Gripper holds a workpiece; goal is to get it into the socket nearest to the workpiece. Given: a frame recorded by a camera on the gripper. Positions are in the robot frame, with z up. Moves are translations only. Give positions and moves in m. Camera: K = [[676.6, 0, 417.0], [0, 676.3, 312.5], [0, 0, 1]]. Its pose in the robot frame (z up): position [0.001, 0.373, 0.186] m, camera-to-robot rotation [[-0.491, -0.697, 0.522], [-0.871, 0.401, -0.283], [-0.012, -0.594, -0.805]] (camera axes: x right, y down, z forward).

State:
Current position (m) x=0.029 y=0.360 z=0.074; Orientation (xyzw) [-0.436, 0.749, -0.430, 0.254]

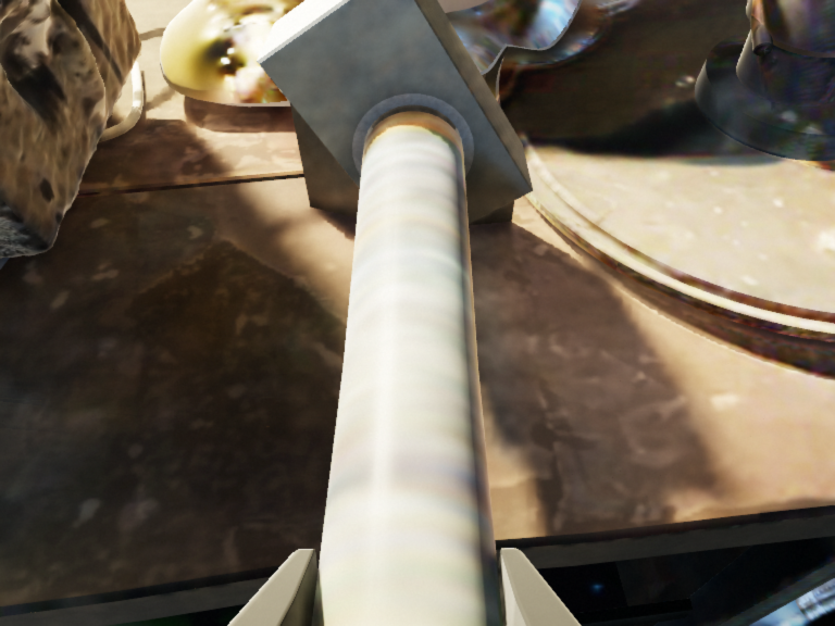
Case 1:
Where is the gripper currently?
x=0.029 y=0.360 z=0.074
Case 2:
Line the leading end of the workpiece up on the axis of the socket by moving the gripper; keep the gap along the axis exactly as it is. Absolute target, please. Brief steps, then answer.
Now at x=0.029 y=0.360 z=0.074
Move by x=0.000 y=0.000 z=-0.002
x: 0.029 + 0.000 = 0.029
y: 0.360 + 0.000 = 0.360
z: 0.074 - 0.002 = 0.072
So: x=0.029 y=0.360 z=0.072
